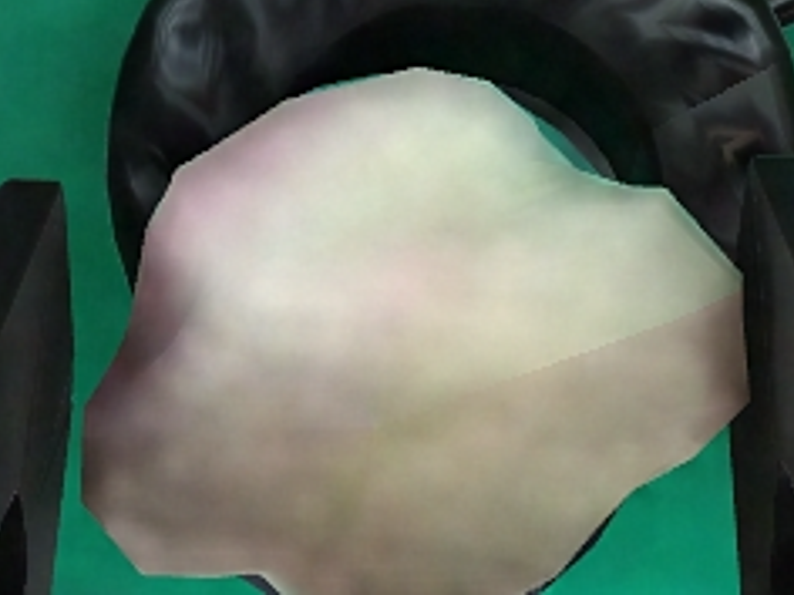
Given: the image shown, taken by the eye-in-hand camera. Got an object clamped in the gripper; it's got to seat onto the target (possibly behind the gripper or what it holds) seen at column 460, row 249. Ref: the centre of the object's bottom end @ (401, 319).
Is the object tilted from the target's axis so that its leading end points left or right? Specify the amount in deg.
0 degrees
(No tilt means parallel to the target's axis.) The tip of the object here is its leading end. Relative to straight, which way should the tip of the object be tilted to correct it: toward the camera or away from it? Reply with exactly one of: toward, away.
toward
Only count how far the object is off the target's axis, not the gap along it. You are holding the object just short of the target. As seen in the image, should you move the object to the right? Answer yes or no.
Yes
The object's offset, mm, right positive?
-3.0 mm
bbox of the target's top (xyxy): [284, 78, 635, 417]
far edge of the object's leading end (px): (400, 564)
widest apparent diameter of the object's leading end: 495 px
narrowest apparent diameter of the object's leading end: 487 px
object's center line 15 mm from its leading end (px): (395, 425)
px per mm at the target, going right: 19.1
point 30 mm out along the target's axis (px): (469, 539)
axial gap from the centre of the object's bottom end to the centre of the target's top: 4.4 mm
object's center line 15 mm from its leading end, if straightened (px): (396, 459)
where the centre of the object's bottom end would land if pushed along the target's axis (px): (402, 285)
